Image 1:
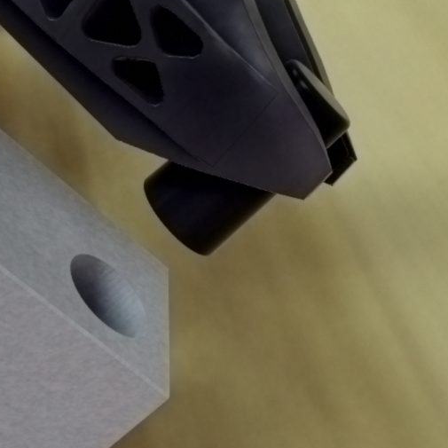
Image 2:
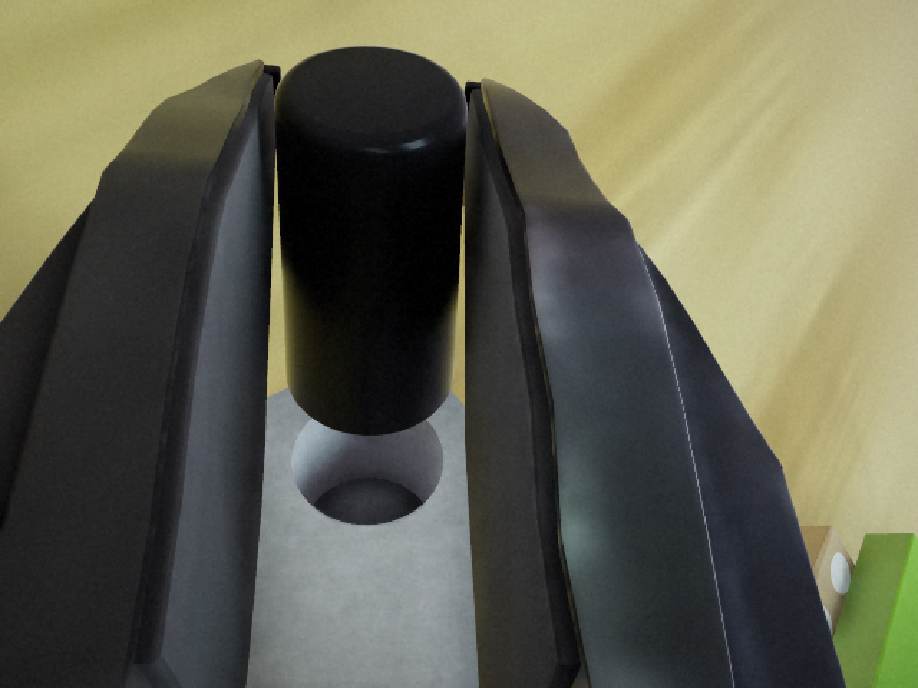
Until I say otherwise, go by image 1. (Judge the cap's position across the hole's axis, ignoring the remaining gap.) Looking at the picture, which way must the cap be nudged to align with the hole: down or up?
Down
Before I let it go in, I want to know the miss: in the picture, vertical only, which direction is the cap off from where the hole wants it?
Up
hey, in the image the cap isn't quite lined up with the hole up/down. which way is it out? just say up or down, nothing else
up
